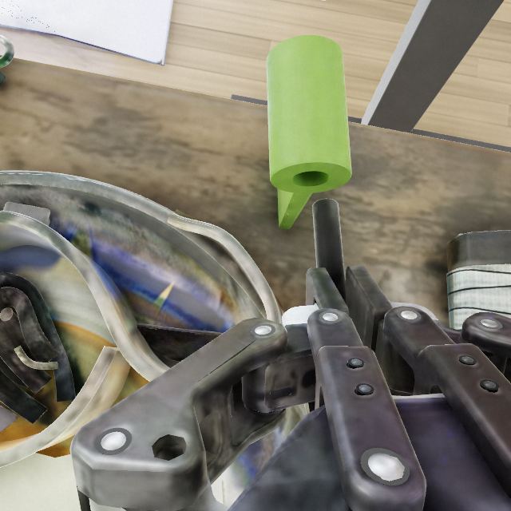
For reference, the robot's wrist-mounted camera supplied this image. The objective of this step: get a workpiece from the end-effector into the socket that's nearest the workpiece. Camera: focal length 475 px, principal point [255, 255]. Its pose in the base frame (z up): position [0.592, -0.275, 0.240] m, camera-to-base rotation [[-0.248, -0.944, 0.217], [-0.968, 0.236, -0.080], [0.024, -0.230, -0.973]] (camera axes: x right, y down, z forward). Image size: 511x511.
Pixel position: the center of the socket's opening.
[310, 179]

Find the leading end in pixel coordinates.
[324, 201]

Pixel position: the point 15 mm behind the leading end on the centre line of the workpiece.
[327, 239]

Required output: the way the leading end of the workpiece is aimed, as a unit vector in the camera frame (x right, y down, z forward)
[-0.04, -0.97, 0.26]

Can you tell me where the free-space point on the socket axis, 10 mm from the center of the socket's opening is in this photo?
[311, 203]

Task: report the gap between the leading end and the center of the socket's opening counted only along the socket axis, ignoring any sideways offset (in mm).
8.8

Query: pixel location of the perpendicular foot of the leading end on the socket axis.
[311, 200]

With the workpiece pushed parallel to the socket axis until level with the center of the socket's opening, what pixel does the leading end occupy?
[323, 180]

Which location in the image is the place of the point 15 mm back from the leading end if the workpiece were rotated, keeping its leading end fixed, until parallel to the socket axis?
[327, 239]

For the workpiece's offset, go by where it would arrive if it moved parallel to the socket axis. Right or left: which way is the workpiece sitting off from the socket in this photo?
right

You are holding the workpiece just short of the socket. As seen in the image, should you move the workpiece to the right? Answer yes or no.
No

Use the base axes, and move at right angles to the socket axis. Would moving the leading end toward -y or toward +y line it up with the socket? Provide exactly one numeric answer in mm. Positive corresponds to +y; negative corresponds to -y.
5.2

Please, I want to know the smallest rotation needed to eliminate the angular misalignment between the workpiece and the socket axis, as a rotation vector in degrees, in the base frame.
[0, -2, -1]

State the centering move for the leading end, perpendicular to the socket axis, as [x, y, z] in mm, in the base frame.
[1.2, 5.2, 1.7]

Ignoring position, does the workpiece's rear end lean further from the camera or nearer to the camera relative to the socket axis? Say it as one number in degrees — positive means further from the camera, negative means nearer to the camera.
-2

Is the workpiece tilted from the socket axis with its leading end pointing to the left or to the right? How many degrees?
1° left

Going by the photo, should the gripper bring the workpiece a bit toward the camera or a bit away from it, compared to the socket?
A bit toward the camera, 2.6 mm.

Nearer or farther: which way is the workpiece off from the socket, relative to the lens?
Farther
